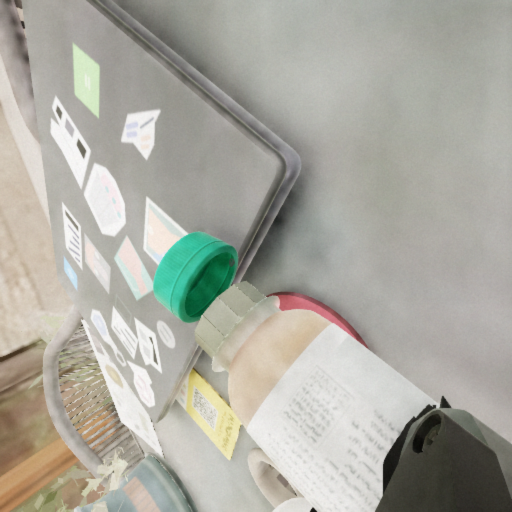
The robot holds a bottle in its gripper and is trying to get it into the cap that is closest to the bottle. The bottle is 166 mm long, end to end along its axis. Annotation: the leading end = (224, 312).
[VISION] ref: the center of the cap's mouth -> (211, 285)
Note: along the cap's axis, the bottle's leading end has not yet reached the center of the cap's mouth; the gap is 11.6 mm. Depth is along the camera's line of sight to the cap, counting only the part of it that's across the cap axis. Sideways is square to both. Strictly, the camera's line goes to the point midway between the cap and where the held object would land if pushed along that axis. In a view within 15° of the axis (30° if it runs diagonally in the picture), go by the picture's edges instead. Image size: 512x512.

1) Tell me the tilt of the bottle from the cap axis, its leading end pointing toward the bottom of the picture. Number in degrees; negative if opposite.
-8
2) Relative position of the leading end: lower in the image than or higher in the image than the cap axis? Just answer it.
lower
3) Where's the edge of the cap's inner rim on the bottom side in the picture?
(190, 317)
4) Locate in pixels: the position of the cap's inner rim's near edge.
(196, 274)
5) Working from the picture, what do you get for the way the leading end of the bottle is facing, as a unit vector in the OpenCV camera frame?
[-0.72, -0.56, 0.41]
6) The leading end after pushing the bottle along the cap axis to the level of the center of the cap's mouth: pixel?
(205, 299)
